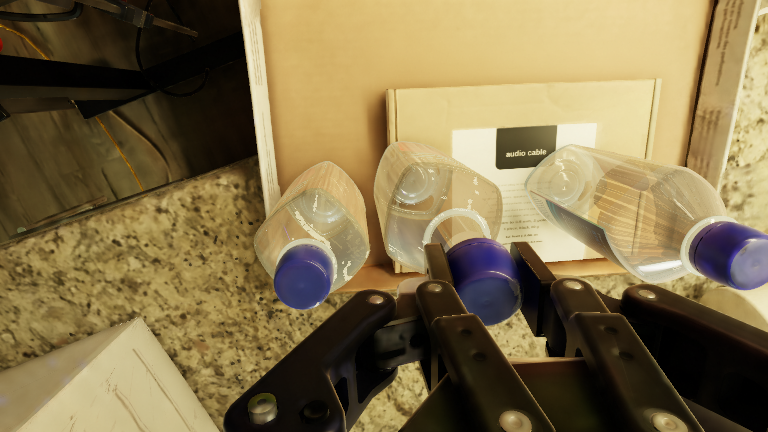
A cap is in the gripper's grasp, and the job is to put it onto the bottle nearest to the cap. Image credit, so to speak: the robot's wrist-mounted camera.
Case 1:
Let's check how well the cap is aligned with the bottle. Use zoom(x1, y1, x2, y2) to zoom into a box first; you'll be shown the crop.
zoom(400, 170, 540, 310)
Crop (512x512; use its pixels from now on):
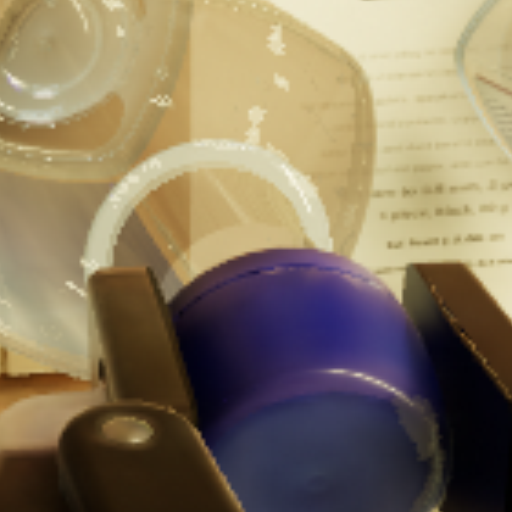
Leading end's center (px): (274, 348)
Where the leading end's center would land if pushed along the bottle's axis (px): (247, 312)
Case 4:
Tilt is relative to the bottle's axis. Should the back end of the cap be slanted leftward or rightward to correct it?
It should be slanted rightward.
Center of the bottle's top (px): (246, 314)
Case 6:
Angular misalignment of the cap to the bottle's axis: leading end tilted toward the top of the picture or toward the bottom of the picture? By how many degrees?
Up, 15 degrees
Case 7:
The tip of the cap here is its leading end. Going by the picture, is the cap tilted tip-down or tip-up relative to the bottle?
tip-up
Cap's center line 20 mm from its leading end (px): (313, 472)
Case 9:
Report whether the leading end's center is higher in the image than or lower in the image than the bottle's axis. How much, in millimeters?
Higher, 0.2 mm
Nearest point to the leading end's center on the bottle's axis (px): (273, 350)
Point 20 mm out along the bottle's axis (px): (298, 384)
